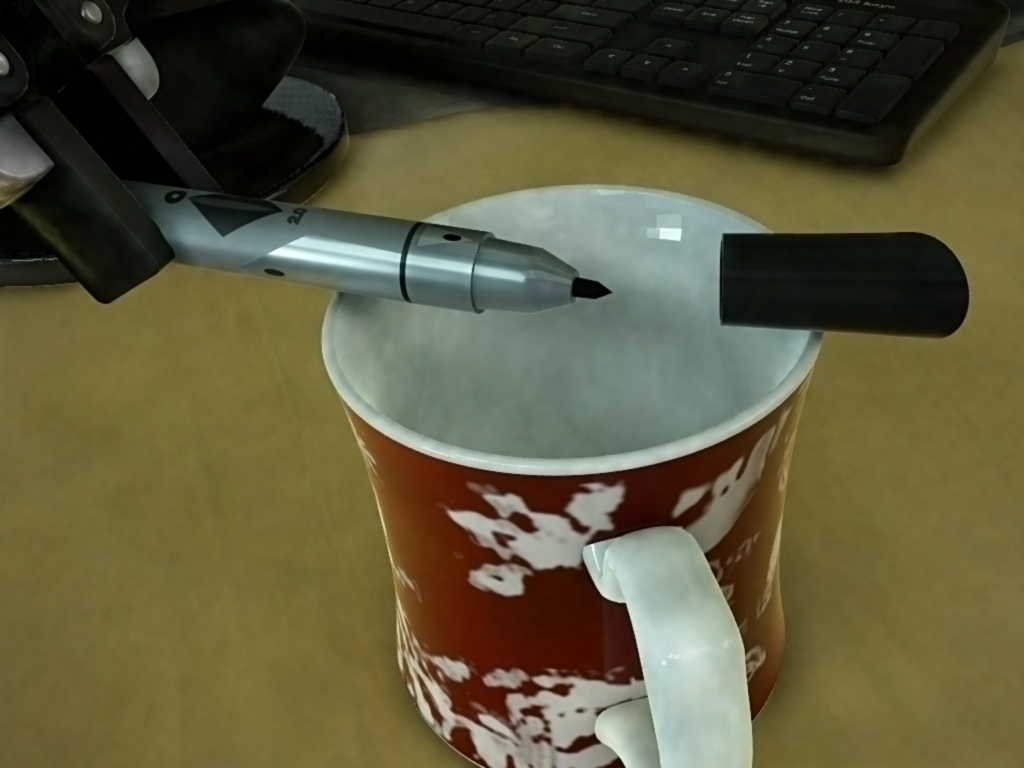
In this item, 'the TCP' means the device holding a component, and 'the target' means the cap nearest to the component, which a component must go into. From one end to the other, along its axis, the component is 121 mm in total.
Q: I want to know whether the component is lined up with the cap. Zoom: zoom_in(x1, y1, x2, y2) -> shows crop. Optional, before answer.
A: zoom_in(460, 110, 850, 500)
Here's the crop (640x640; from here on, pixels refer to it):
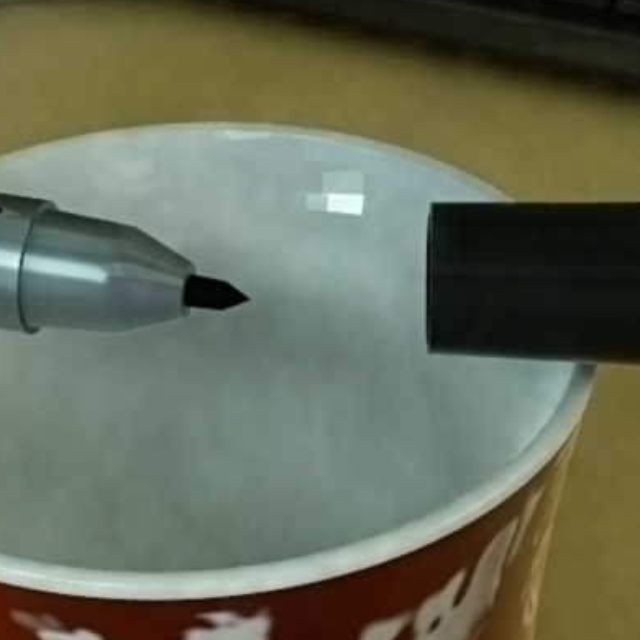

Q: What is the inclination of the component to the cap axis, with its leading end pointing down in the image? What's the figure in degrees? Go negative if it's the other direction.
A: 8

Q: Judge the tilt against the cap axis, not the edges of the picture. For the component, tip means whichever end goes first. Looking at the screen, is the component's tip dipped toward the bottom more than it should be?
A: Yes

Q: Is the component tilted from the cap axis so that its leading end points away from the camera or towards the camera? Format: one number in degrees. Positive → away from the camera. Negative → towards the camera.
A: -6

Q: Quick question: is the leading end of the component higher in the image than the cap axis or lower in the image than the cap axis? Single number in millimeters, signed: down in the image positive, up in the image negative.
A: 2.2
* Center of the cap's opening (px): (429, 279)
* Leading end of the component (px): (251, 299)
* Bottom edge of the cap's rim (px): (427, 346)
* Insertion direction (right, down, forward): [0.98, 0.02, -0.18]
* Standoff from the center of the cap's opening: 18.7 mm
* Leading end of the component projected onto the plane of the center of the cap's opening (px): (428, 300)
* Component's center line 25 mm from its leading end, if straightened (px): (23, 299)
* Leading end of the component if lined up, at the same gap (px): (250, 279)
